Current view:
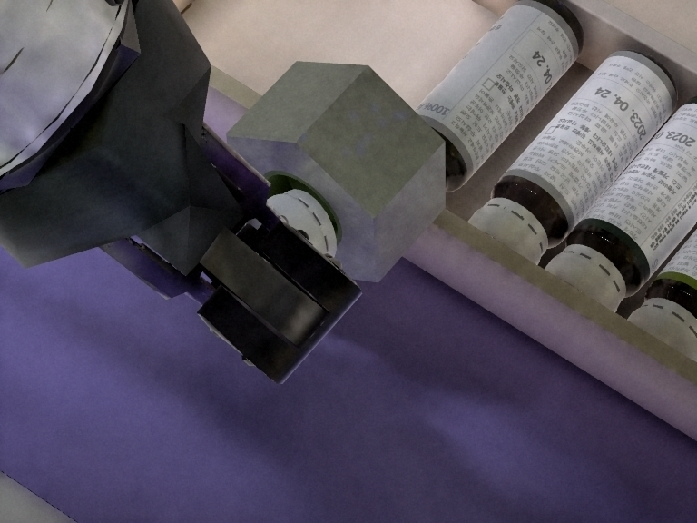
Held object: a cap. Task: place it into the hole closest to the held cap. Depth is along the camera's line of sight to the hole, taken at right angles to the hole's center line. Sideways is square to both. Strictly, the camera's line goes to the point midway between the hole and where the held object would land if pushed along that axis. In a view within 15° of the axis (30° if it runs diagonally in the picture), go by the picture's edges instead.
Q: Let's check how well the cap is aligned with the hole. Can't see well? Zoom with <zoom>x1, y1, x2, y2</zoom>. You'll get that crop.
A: <zoom>250, 140, 420, 310</zoom>
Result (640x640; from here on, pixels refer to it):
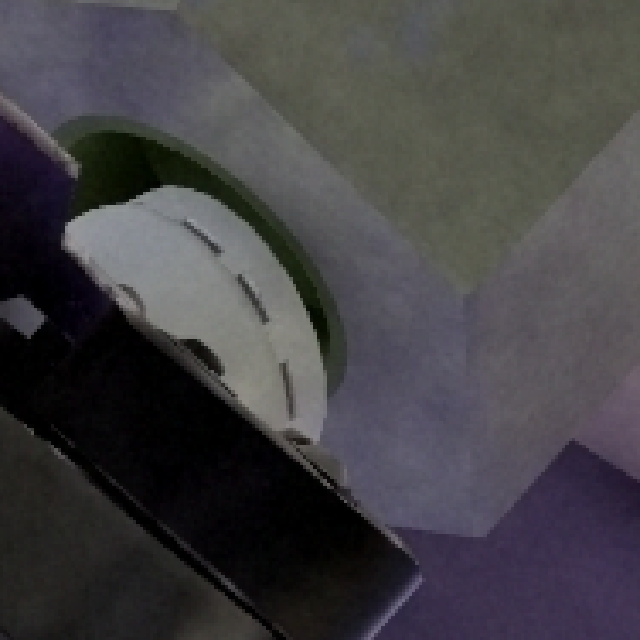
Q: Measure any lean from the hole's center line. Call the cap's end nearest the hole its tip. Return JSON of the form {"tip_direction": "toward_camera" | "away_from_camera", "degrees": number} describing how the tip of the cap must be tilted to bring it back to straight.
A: {"tip_direction": "toward_camera", "degrees": 5}
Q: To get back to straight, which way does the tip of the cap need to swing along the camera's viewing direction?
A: Toward the camera
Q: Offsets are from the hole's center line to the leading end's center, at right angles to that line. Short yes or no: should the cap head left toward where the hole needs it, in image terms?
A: Yes
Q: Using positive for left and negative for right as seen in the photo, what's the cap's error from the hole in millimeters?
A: -4 mm
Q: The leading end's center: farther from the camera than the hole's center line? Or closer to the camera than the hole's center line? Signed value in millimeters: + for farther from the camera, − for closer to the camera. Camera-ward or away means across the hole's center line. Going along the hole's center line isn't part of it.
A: -3
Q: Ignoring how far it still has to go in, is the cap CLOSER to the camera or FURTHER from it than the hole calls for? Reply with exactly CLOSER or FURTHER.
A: CLOSER
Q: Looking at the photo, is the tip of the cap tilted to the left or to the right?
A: To the right.
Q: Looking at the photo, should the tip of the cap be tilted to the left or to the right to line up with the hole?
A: To the left.
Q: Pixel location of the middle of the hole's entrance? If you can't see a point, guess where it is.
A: [193, 262]
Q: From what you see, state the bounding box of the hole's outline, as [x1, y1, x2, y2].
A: [59, 131, 329, 391]
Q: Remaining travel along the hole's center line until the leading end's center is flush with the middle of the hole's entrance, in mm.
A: 4 mm
